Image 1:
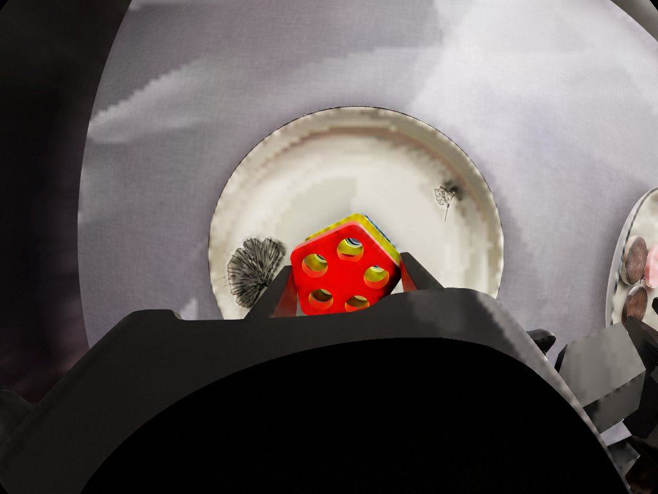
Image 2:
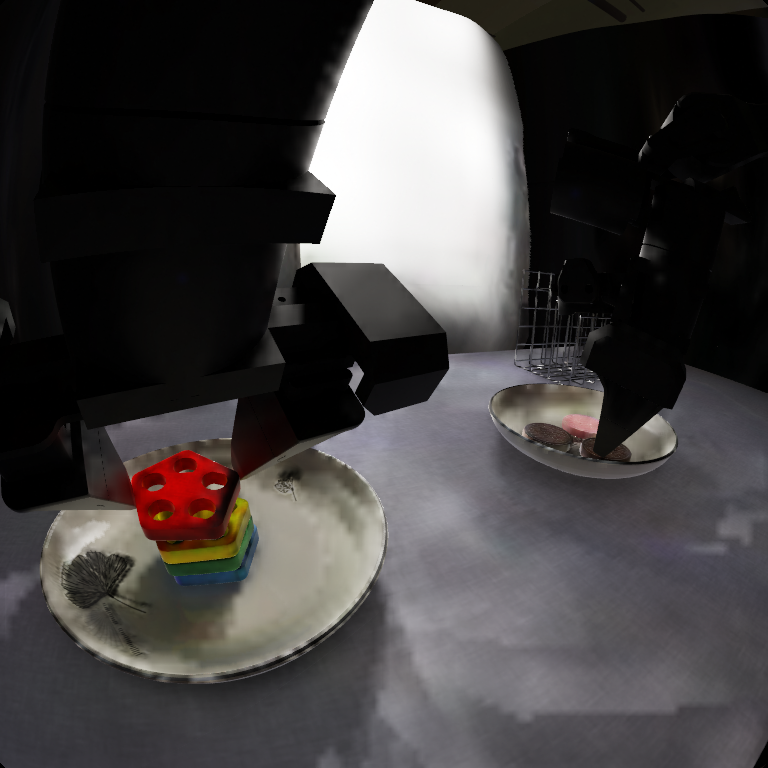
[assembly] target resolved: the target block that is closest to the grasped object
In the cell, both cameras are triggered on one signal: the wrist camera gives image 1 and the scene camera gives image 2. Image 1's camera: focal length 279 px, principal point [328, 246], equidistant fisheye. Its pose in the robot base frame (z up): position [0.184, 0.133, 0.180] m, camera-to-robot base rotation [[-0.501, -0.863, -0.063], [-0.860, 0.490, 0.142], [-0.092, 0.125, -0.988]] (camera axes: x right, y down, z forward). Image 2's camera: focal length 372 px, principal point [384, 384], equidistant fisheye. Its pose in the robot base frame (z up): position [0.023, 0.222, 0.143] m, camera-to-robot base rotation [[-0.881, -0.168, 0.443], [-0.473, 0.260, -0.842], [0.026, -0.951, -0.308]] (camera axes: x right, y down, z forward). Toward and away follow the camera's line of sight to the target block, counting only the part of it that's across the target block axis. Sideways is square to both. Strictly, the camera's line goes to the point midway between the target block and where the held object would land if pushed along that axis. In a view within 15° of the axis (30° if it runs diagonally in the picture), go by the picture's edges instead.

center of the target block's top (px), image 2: [196, 516]
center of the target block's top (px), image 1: [350, 264]
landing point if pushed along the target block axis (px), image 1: [344, 269]
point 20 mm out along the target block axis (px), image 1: [349, 272]
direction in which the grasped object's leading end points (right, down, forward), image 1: [0.06, -0.34, 0.94]
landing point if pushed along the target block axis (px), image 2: [191, 520]
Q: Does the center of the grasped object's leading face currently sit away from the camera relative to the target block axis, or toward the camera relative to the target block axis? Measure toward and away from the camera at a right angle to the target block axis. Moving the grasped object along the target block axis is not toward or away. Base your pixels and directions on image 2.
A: toward
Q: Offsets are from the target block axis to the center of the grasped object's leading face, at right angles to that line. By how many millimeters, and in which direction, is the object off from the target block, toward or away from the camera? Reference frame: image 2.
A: 2.3 mm toward the camera
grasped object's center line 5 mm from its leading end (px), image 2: [184, 493]
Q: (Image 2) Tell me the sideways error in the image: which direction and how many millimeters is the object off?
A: Left, 3.0 mm
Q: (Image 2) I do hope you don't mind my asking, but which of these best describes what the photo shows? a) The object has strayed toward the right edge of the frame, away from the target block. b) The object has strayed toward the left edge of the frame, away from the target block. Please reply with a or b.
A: b
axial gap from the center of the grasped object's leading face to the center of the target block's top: 11.9 mm
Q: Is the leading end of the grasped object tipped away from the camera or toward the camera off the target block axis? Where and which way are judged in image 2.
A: away
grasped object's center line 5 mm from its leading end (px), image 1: [343, 278]
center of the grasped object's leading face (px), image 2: [185, 500]
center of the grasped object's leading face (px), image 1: [344, 274]
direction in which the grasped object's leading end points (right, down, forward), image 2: [-0.17, 0.87, 0.46]
